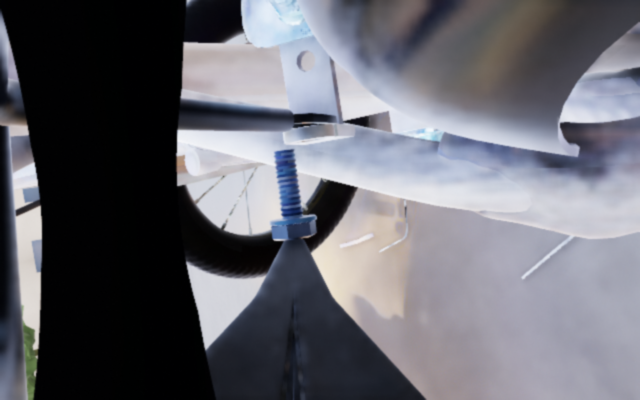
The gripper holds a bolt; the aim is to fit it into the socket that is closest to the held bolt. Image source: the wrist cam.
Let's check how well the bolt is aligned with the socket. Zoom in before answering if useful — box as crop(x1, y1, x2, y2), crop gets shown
crop(220, 80, 390, 250)
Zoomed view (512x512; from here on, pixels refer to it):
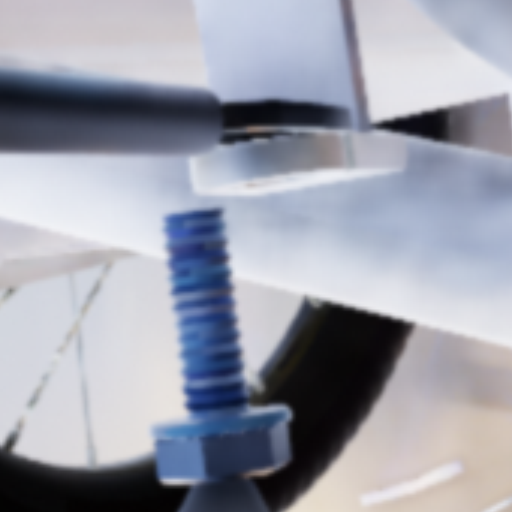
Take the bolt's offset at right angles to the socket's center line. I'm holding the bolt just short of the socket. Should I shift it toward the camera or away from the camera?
I should shift it toward the camera.
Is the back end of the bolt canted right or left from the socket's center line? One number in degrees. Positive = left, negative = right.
0
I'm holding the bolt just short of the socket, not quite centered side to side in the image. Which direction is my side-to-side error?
Leftward.
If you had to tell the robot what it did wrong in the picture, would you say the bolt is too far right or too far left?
I'd say it's too far left.
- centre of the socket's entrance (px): [271, 181]
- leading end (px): [191, 213]
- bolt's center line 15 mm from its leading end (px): [215, 391]
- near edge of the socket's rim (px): [271, 178]
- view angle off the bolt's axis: 87 degrees
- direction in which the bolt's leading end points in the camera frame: [-0.13, -0.99, -0.04]
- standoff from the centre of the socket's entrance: 1.0 mm
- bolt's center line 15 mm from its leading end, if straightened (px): [216, 391]
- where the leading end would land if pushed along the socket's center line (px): [190, 201]
